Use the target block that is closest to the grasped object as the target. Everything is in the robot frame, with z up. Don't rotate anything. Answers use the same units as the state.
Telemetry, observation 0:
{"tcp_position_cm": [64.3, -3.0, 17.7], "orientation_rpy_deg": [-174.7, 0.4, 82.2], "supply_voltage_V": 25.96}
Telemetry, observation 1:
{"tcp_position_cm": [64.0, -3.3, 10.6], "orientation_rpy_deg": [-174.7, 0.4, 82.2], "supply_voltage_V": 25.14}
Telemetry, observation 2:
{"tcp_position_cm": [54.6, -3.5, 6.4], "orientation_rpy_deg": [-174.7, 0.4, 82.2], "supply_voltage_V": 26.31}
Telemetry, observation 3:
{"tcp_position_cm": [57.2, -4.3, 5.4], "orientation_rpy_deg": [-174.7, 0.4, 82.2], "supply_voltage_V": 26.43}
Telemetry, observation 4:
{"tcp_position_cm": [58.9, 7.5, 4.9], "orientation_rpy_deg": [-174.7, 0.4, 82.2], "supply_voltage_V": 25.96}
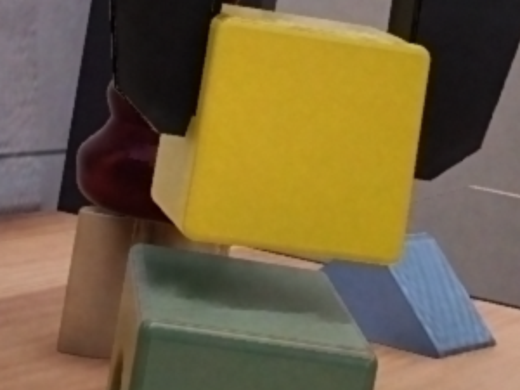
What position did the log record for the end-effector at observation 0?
[64.3, -3.0, 17.7]

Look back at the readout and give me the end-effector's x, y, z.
[58.9, 7.5, 4.9]

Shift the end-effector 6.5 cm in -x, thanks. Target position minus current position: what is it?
[-6.5, 0.0, 0.0]
